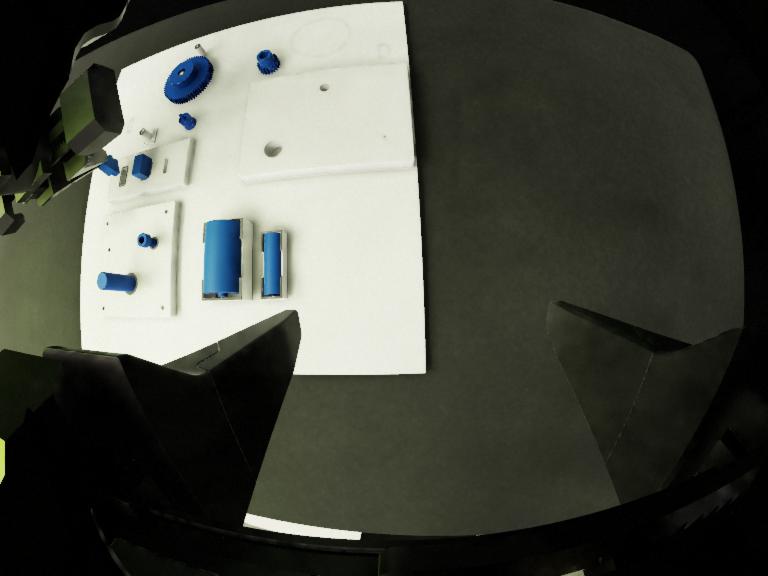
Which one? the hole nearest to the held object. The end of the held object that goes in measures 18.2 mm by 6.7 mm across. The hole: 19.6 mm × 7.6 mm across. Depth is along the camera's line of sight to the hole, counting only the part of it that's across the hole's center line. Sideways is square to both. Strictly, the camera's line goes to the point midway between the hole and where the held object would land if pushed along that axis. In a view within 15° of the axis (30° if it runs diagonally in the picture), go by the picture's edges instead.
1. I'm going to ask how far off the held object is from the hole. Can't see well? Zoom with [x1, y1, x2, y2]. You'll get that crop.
[70, 100, 170, 200]
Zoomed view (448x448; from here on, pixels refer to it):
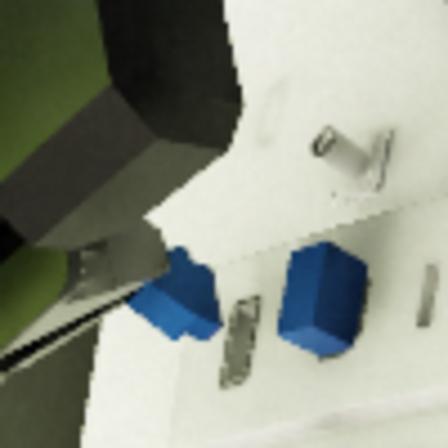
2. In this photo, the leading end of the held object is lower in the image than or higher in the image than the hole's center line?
Higher
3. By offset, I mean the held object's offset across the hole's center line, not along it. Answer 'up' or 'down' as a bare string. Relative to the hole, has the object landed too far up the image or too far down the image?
up
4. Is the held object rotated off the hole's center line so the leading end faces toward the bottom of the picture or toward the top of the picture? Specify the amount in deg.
Up, 4.1°
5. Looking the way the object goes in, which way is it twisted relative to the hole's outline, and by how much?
Counterclockwise, 23.8°
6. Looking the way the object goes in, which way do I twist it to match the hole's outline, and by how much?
Clockwise, 23.8°
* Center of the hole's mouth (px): [239, 341]
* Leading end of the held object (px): [209, 304]
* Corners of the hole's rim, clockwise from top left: [236, 308], [256, 301], [243, 376], [223, 382]
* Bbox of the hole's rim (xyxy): [223, 301, 256, 382]
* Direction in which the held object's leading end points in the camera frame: [0.07, -0.02, 1.00]
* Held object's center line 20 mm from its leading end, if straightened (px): [153, 277]
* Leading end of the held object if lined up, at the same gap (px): [201, 323]
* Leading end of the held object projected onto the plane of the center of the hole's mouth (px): [247, 323]
